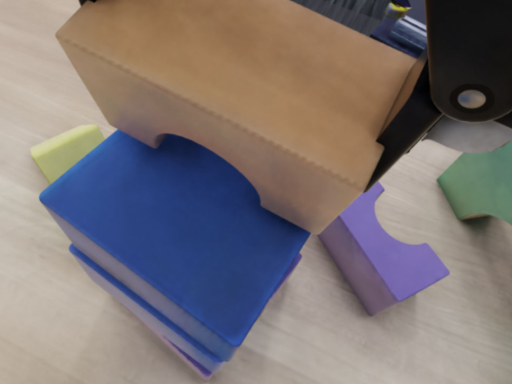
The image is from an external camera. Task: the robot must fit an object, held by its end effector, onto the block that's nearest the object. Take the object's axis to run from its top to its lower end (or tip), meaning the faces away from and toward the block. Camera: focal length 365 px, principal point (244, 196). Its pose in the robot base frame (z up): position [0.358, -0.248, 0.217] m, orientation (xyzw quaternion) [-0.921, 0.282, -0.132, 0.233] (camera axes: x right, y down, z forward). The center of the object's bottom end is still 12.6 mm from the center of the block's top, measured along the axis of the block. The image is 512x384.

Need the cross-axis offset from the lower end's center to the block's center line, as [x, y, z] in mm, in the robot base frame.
[-14.3, -3.8, 0.0]
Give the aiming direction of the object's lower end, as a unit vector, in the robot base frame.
[0.17, 0.11, -0.98]
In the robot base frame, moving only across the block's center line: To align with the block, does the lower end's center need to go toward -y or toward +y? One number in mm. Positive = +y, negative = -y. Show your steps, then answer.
Move to the right ≈ -8.8 mm, along [0.78, -0.62, 0.00]
Move further from the camera ≈ -11.9 mm, along [0.62, 0.78, 0.00]
y: -8.8 × -0.62 + -11.9 × 0.78 = -3.8 mm
Answer: -3.8
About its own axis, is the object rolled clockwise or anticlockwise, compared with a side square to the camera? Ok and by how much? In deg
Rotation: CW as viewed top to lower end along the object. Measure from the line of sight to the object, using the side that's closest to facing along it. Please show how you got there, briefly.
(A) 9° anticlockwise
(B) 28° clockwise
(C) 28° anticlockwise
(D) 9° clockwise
Across its lower end, its midline runs from (141, 83) to (342, 186)
Square to the camera, that would run from (121, 127) to (351, 137)
So it's rolled about 28° clockwise
Answer: B
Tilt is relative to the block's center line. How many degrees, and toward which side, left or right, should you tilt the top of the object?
4 degrees, right
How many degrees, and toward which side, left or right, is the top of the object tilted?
4 degrees, left
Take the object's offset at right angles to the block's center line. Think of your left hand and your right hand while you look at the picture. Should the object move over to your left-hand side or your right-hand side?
It should move over to the left-hand side.
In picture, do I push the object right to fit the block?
No
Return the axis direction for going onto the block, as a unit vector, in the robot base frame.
[0.00, 0.00, -1.00]
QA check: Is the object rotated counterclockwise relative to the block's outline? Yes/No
Yes
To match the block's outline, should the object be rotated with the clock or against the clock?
with
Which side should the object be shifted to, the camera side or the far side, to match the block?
The camera side, 11.9 mm.
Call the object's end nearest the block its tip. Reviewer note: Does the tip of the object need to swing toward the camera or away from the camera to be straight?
The tip needs to swing 11° toward the camera.
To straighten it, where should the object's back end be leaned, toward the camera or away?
It should be leaned away from the camera.
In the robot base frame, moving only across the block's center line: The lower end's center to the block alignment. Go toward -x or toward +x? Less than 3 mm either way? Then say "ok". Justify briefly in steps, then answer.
Move to the right ≈ -8.8 mm, along [0.78, -0.62, 0.00]
Move further from the camera ≈ -11.9 mm, along [0.62, 0.78, 0.00]
x: -8.8 × 0.78 + -11.9 × 0.62 = -14.2 mm
Answer: -x
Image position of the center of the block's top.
(206, 181)
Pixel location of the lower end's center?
(237, 132)
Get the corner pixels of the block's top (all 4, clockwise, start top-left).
(31, 197), (185, 70), (354, 167), (238, 351)
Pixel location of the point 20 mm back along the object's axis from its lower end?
(239, 95)
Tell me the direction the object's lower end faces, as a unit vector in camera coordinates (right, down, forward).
[-0.04, 0.34, 0.94]
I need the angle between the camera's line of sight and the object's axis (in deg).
30
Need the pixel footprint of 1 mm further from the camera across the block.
2.5
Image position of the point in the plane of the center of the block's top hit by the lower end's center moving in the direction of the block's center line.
(234, 155)
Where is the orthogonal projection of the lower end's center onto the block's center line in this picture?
(206, 159)
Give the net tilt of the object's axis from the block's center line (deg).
12
